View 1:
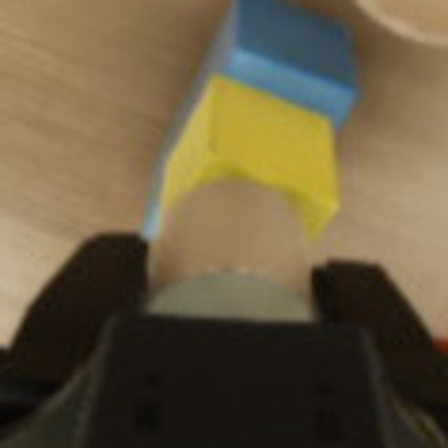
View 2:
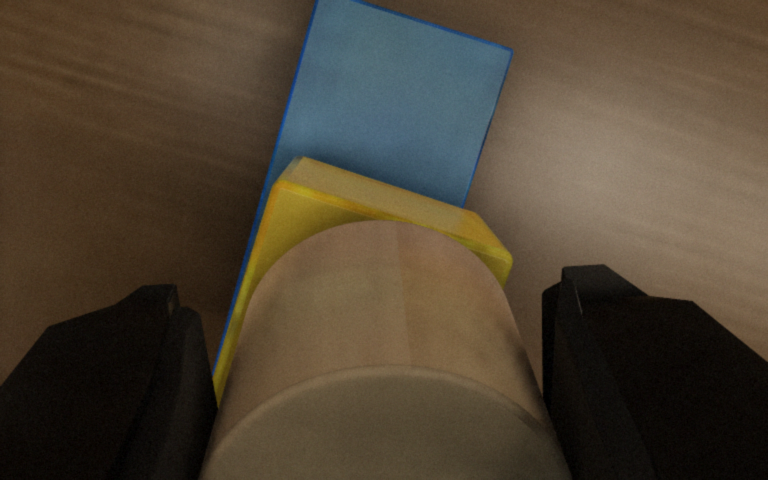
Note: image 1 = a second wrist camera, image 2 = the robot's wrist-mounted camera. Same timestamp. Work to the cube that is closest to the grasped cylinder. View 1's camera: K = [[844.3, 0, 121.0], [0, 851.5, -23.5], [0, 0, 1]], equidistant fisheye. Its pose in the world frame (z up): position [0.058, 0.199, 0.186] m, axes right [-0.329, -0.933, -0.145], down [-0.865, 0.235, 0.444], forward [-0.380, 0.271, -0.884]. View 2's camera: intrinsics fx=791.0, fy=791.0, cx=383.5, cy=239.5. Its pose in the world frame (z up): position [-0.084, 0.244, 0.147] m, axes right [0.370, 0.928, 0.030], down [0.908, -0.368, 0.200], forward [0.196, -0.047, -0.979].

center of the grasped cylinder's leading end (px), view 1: [231, 242]
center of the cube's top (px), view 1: [243, 230]
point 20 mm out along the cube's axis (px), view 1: [239, 303]
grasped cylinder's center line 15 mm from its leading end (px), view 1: [229, 287]
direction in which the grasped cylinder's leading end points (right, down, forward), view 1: [0.13, -0.28, 0.95]
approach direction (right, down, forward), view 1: [0.15, -0.44, 0.88]
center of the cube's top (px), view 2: [357, 334]
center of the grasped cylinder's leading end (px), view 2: [378, 343]
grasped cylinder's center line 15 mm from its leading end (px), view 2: [382, 422]
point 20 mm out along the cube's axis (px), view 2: [357, 404]
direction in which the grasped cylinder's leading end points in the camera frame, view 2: [-0.03, -0.37, 0.93]
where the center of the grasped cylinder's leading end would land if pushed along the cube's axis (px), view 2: [378, 332]
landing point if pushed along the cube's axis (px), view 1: [231, 229]

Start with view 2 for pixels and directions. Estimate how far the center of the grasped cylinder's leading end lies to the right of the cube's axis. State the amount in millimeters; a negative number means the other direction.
2.4

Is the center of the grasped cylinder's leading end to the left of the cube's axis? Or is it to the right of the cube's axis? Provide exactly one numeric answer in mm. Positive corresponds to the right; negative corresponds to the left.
2.4

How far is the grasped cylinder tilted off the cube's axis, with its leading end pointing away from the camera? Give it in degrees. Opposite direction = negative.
-10

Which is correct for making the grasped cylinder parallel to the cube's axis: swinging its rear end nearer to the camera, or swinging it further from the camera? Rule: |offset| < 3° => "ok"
nearer

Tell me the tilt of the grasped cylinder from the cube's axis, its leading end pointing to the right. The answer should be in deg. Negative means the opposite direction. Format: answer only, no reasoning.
0

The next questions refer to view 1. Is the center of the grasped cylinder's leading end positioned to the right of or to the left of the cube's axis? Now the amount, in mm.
left, 2.4 mm

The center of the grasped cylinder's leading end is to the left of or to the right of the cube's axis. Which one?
left
